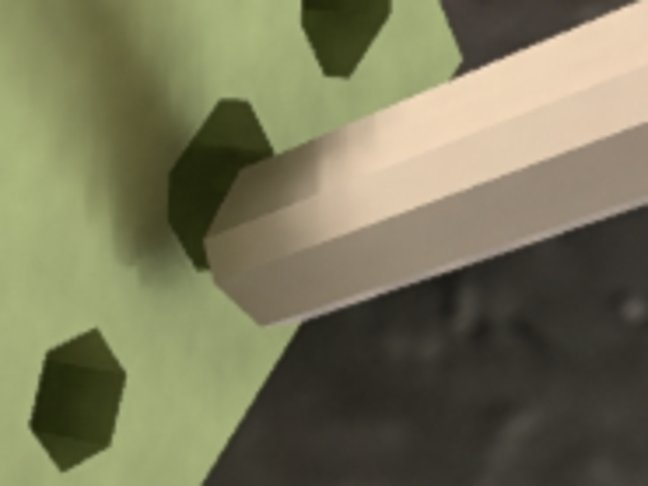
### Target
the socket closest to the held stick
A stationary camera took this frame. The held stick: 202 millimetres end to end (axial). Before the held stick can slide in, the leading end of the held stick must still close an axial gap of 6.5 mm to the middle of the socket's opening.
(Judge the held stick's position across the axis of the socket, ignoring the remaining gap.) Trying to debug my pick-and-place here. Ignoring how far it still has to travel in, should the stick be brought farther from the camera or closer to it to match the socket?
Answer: Farther

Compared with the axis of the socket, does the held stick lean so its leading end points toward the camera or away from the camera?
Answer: Away

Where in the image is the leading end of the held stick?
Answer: (266, 246)

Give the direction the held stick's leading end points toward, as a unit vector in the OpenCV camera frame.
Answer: [-0.71, 0.22, 0.67]

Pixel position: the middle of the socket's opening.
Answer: (222, 185)

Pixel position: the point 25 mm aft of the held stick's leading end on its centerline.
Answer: (552, 138)

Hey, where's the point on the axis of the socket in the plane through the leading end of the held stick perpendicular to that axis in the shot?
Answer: (301, 195)

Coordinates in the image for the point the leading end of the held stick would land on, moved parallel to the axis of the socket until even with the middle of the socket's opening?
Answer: (187, 235)

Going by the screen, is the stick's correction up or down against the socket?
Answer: The correction is up on the screen.
